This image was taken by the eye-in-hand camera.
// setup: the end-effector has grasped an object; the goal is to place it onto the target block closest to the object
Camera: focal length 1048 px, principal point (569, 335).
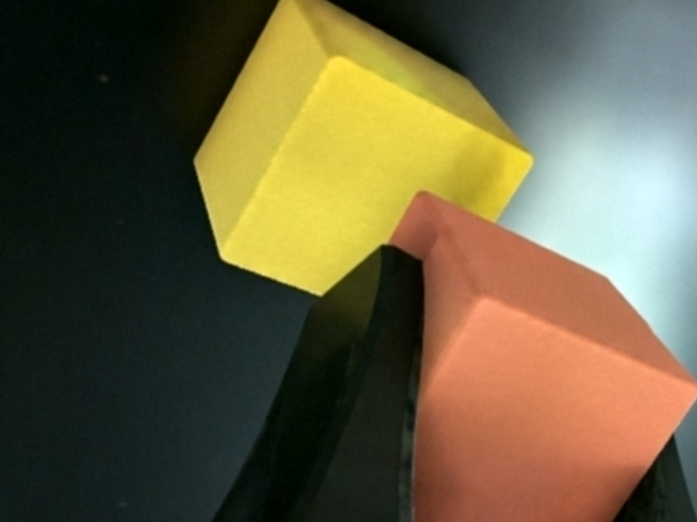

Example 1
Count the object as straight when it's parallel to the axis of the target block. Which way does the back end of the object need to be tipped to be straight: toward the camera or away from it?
The back end needs to be tipped away from the camera.
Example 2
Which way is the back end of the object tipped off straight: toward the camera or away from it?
The back end is tipped toward the camera.
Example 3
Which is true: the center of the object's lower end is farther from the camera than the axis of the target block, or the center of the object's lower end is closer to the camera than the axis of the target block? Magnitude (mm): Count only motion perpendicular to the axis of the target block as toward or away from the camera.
Farther, 14 mm
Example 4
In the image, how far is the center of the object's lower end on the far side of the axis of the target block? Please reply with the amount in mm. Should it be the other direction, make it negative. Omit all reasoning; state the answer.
+14
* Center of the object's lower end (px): (458, 336)
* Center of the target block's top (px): (383, 206)
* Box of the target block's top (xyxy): [214, 48, 540, 335]
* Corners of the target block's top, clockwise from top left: (333, 48), (540, 157), (423, 335), (214, 259)
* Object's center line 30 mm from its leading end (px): (523, 454)
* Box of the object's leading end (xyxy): [296, 185, 610, 463]
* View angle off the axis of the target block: 31.0°
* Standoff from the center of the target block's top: 17 mm
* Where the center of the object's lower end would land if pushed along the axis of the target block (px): (423, 274)
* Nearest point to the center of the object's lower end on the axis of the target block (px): (415, 266)
